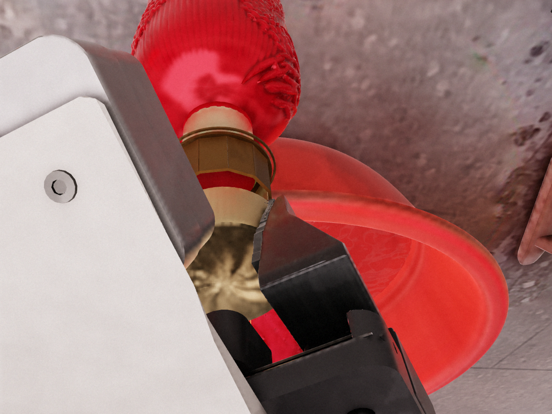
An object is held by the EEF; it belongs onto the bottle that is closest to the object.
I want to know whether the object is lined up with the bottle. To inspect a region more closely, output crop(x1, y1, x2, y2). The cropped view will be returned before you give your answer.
crop(80, 140, 330, 390)
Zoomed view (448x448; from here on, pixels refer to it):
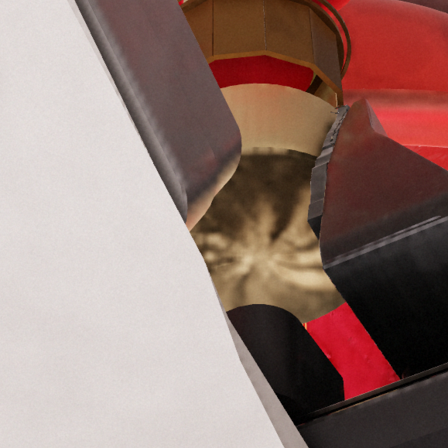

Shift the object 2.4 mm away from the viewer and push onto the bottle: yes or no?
No. That move goes the wrong way. Swing the object's rear end 14 degrees away from the viewer, pivoting on its leading end. Shift the object 2.4 mm toward the viewer. Then slide it straight on.

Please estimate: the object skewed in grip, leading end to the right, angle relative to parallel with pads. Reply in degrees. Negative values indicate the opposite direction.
-1
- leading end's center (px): (257, 175)
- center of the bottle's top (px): (252, 117)
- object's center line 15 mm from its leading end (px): (258, 222)
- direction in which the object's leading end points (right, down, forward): [-0.10, -0.58, 0.81]
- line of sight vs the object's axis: 39 degrees
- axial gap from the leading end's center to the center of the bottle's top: 14.3 mm
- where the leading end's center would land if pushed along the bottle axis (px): (255, 124)
